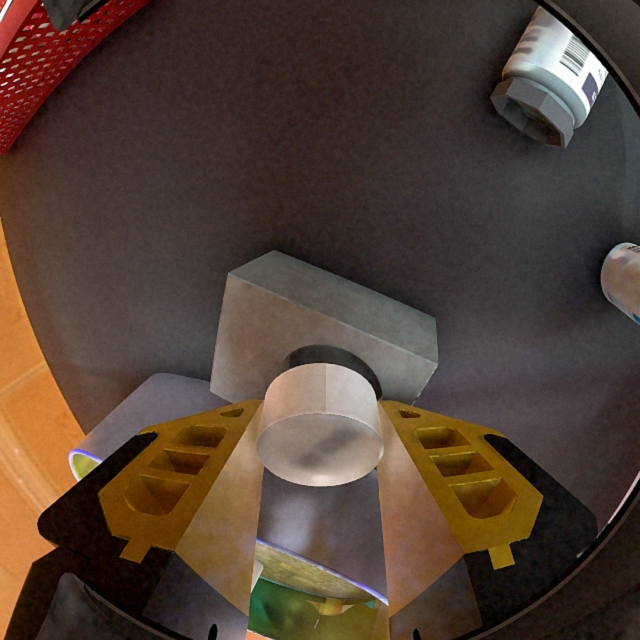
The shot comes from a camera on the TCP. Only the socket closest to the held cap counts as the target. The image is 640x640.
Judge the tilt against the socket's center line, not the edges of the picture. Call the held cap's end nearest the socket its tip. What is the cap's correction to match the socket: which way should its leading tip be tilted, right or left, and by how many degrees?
Right, 18 degrees
